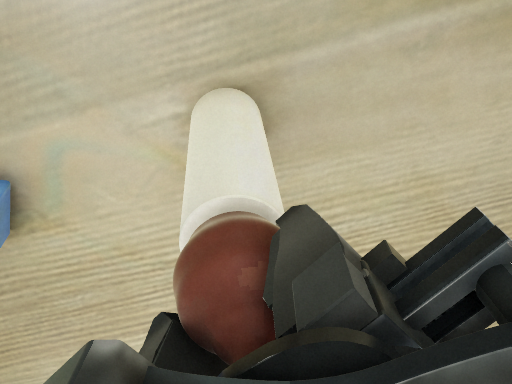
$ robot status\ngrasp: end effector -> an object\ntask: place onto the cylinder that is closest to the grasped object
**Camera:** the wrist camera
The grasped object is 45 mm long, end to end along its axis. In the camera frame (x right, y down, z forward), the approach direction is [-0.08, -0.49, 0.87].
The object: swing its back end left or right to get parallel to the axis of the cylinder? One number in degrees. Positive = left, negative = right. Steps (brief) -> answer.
Leading end at [234, 252]
30 mm back along its center line: [253, 337]
If it were straight, that would be at [240, 338]
The difference has a component of 13.4 px right
At about 4.8 px/mm, that's 13.4 / 4.8 = 2.8 mm
Its back end leans asin(2.8 / 30) = 5° that way, so its leading end points left
Final answer: 5
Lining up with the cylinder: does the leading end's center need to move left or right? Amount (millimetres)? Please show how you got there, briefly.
Leading end at [234, 252], cylinder at [235, 245]
Gap along the axis ≈ 2.4 mm
Pushed straight on, it lands at [233, 246]
Its miss has a component of 1.4 px left
Scale that way ≈ 3.78 px/mm
Offset = 1.4 / 3.78 = 0.4 mm
Final answer: Right, 0.4 mm
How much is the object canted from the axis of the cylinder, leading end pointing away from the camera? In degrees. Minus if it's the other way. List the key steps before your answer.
Leading end at [234, 252]
30 mm back along its center line: [253, 337]
If it were straight, that would be at [240, 338]
The difference has a component of 1.5 px away from the camera
At about 3.47 px/mm, that's 1.5 / 3.47 = 0.4 mm
Its back end leans asin(0.4 / 30) = 1° that way, so its leading end points toward the camera
Final answer: -1
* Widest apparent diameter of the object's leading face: 100 px
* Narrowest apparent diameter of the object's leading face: 79 px
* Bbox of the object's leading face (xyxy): [183, 209, 282, 290]
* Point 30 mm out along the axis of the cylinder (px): [241, 327]
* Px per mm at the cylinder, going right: 3.8
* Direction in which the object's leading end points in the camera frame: [-0.17, -0.49, 0.85]
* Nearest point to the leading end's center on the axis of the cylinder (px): [235, 250]
